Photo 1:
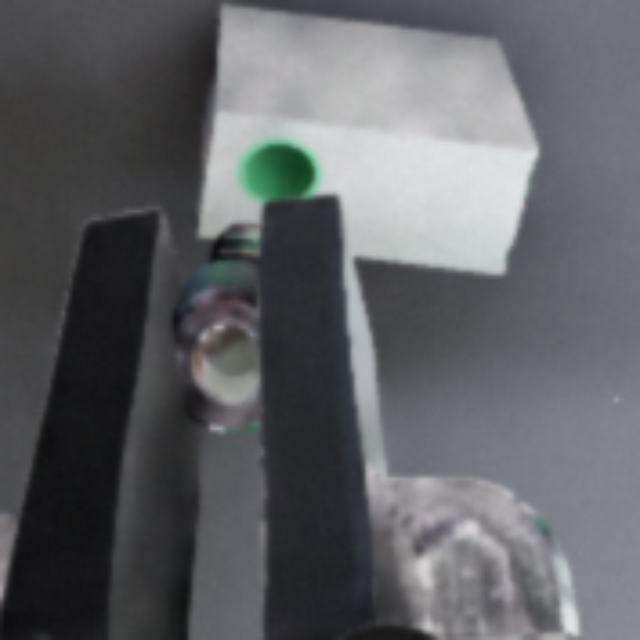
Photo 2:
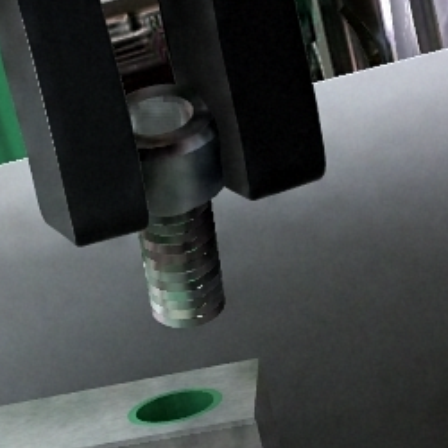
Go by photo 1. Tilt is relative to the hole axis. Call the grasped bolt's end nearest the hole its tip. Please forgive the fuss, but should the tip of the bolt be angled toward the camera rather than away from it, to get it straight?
Yes

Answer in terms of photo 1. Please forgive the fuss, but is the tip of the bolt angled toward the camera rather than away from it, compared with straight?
No

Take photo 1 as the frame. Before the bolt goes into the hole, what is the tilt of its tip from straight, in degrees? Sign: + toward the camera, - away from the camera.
-23°

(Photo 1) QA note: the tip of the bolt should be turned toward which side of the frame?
Left

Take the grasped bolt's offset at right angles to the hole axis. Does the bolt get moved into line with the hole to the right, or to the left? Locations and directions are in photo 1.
right

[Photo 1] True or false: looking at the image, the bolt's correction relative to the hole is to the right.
True

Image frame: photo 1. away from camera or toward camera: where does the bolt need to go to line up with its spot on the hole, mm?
toward camera, 3.4 mm

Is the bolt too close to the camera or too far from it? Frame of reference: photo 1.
Too far
